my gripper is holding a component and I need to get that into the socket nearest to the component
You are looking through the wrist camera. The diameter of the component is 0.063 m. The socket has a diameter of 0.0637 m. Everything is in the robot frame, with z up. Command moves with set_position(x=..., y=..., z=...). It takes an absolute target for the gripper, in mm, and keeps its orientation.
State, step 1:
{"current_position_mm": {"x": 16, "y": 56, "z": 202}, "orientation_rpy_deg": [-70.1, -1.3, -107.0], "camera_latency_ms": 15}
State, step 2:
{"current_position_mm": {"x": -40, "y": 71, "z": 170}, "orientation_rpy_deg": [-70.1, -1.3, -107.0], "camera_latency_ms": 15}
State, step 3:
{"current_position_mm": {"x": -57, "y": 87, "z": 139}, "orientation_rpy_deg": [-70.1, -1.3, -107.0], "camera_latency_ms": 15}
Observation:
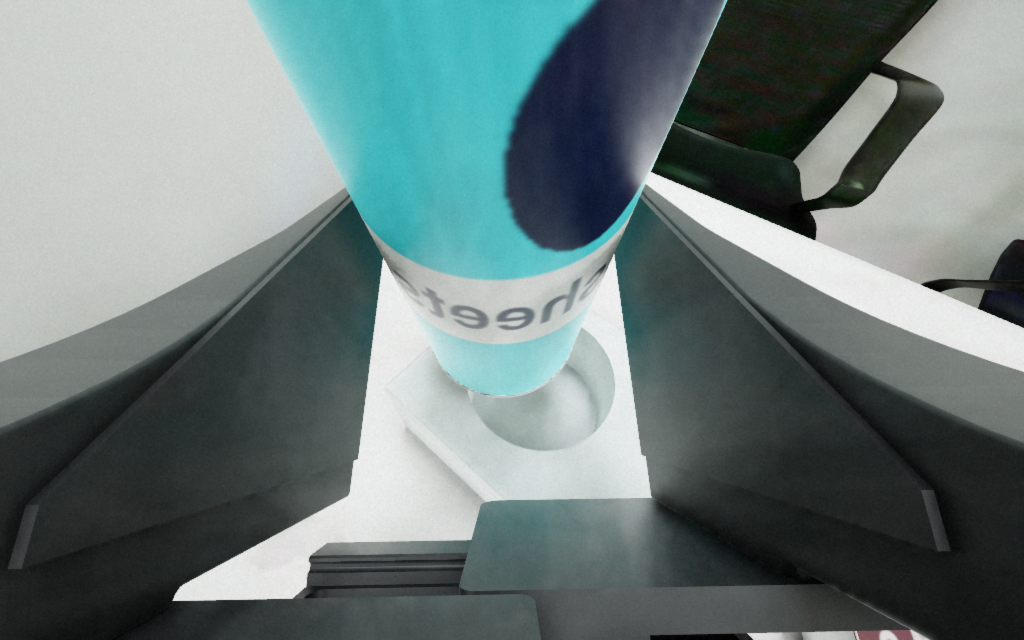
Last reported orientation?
[-70.1, -1.3, -107.0]
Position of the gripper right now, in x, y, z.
{"x": -57, "y": 87, "z": 139}
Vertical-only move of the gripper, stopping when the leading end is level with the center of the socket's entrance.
set_position(x=-57, y=87, z=129)
